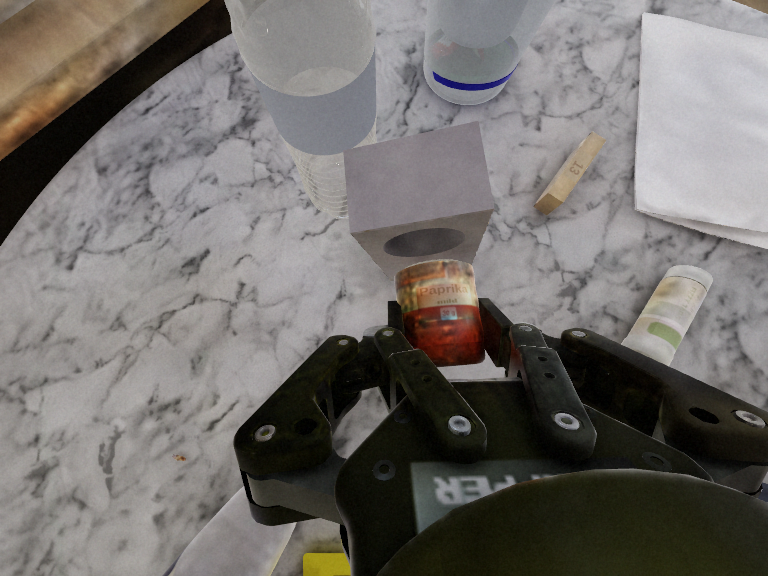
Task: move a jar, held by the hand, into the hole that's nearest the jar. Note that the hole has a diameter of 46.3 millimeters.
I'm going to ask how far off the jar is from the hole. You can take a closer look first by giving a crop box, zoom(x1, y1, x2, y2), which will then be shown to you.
zoom(320, 190, 550, 420)
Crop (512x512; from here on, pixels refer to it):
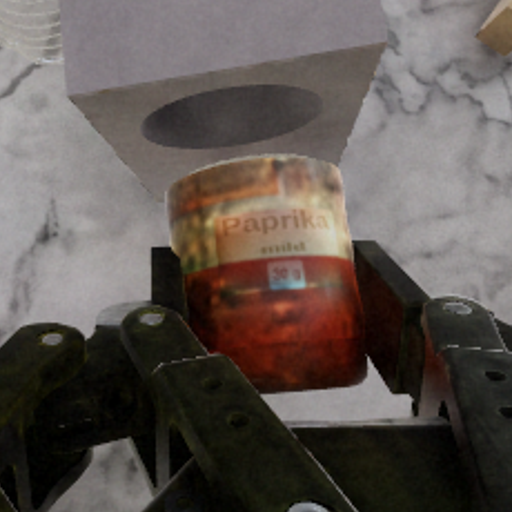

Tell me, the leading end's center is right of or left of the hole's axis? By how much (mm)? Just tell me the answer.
3.0 mm right

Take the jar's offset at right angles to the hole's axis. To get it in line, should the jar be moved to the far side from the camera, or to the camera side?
To the camera side, 7.4 mm.

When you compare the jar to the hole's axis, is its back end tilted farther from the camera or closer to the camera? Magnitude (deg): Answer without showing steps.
4 degrees closer

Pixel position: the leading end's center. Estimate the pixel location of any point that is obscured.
(250, 176)

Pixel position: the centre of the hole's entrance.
(230, 120)

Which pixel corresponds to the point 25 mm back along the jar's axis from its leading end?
(262, 270)

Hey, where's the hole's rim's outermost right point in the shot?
(324, 106)

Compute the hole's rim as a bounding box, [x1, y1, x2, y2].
[140, 84, 323, 148]

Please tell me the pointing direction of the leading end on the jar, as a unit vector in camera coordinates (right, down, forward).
[-0.08, -0.96, 0.26]

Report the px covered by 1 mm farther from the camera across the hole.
1.3

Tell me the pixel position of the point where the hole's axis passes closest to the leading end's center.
(237, 171)

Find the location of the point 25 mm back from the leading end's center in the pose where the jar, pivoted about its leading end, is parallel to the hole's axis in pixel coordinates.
(262, 271)
